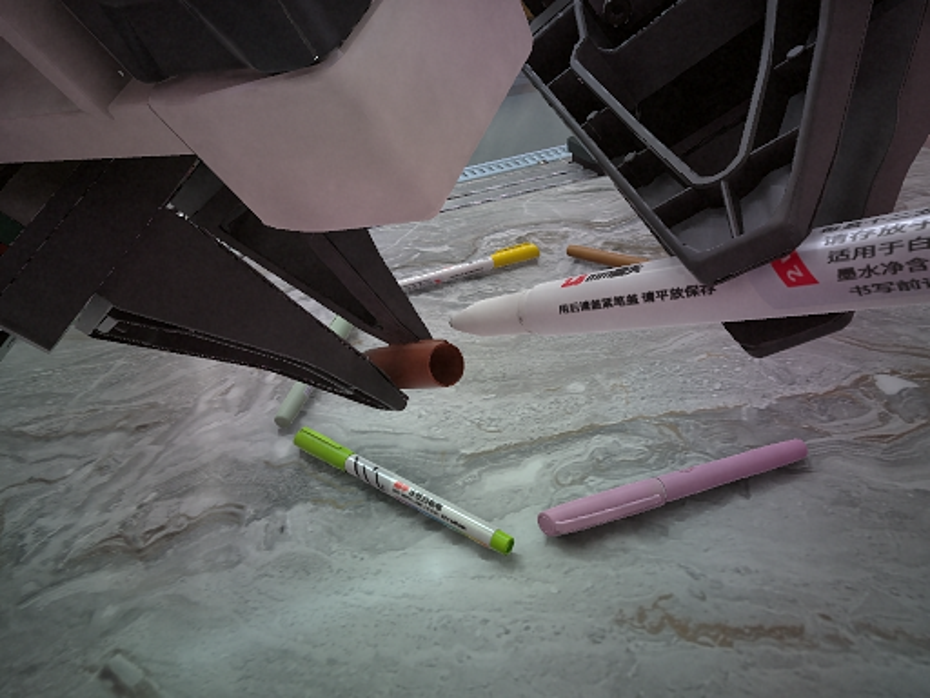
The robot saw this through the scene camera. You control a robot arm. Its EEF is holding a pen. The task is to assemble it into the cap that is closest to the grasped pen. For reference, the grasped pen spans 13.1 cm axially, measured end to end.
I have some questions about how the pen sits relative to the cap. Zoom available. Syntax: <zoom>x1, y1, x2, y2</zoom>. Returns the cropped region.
<zoom>360, 220, 550, 410</zoom>
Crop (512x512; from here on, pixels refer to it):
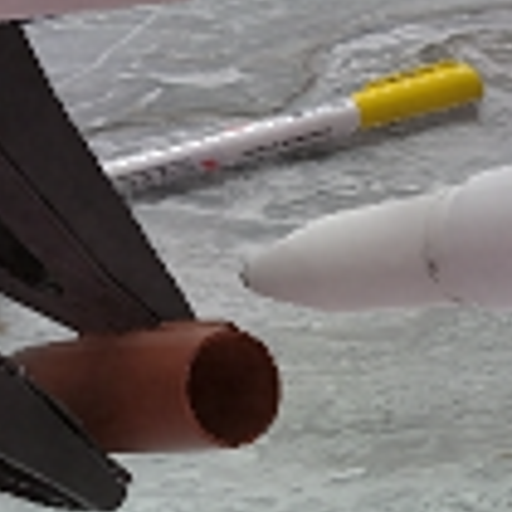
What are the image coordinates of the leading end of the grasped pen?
(246, 277)
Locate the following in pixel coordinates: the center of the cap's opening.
(233, 388)
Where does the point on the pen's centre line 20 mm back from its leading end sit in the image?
(394, 255)
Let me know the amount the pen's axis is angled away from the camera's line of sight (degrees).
34
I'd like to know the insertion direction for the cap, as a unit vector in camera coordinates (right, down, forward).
[-0.56, 0.05, 0.82]
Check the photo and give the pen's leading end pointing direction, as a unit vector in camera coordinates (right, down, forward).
[-0.57, 0.05, 0.82]
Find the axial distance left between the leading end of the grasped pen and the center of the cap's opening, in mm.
7.4
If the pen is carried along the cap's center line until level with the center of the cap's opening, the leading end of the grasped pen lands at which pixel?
(200, 284)
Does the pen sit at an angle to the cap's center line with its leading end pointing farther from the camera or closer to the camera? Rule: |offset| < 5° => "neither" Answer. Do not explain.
neither
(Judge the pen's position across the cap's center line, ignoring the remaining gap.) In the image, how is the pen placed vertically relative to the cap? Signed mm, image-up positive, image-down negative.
+9.5 mm
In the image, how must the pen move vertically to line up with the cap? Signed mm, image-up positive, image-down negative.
-9.5 mm
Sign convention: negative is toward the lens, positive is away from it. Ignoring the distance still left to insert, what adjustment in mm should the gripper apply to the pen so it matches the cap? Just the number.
2.3
